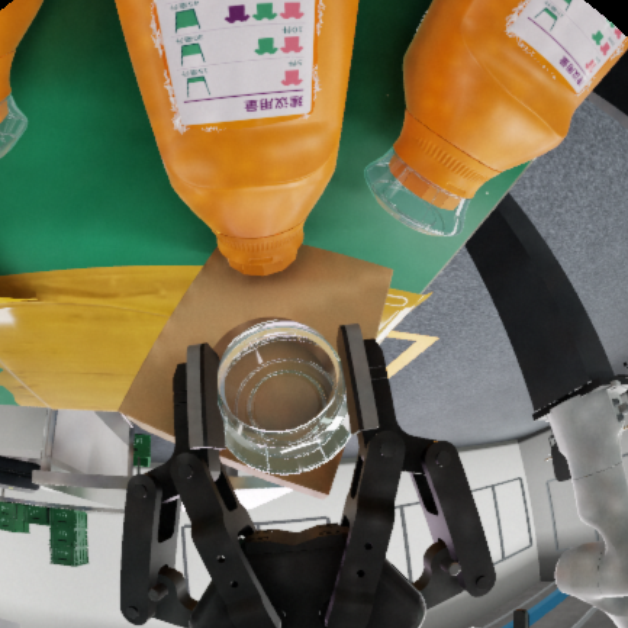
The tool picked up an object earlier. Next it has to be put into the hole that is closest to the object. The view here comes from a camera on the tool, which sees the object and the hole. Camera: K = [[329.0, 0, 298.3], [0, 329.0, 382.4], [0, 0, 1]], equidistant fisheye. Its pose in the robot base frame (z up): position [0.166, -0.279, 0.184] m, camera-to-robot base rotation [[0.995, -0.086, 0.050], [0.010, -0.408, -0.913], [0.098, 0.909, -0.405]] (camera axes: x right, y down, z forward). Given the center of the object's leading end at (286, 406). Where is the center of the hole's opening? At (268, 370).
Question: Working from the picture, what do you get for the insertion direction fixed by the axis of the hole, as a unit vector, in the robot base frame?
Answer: [0.00, -1.00, 0.00]
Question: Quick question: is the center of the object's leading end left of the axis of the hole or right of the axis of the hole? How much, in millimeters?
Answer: 6.3 mm right
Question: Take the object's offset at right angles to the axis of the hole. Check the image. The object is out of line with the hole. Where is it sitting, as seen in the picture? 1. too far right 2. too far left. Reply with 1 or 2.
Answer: 1
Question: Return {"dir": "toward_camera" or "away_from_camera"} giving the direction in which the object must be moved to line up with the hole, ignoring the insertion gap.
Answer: {"dir": "away_from_camera"}
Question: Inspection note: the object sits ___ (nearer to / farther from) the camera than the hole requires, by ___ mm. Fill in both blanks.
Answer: Nearer to, 21.2 mm
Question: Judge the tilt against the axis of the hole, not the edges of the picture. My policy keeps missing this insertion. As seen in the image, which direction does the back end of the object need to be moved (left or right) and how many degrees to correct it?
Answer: Right, 4 degrees
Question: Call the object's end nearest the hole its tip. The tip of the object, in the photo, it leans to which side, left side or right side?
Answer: right
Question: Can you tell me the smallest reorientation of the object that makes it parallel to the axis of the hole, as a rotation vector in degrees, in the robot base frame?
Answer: [-1, 0, -4]
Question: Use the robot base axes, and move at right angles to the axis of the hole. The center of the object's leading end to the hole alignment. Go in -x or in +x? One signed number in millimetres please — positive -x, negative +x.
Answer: 7.1
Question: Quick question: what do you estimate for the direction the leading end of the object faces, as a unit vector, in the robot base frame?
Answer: [0.07, -1.00, -0.01]
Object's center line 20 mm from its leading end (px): (282, 390)
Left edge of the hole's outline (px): (204, 378)
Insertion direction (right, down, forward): [-0.01, 0.41, 0.91]
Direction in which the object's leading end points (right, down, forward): [0.06, 0.39, 0.92]
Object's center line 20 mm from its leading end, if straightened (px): (285, 389)
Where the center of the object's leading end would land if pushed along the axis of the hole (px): (287, 409)
